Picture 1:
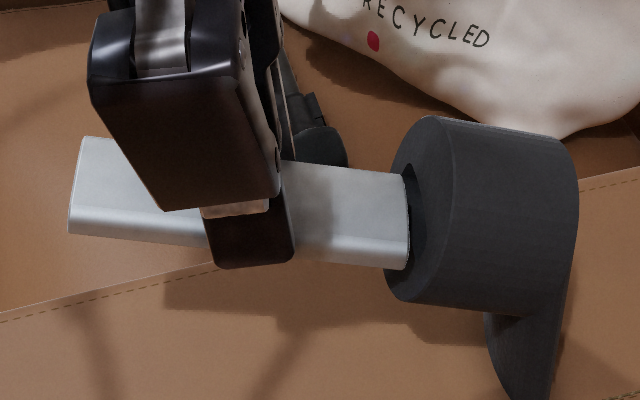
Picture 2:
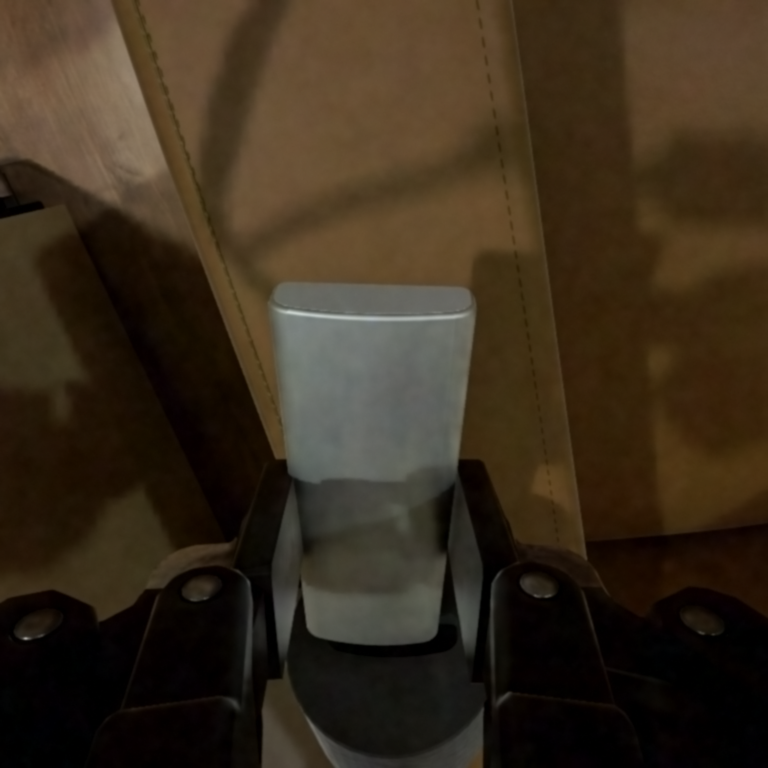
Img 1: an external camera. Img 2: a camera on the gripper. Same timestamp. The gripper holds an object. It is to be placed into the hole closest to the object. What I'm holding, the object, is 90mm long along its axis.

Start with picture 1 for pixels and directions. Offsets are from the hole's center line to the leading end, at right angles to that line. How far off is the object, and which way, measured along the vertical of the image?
3 mm toward the bottom
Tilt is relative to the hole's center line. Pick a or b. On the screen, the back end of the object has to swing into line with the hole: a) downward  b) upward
b
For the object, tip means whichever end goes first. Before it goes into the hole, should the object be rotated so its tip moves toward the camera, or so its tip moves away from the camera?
It should be rotated so its tip moves away from the camera.
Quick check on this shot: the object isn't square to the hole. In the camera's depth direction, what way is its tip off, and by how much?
Toward the camera, 9°
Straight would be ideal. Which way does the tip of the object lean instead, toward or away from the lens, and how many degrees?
Toward the lens, 9°
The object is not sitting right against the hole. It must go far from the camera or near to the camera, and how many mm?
Far from the camera, by 3 mm.
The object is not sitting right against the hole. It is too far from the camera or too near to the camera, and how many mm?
Too near to the camera, by 3 mm.
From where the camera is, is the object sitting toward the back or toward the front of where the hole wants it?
front
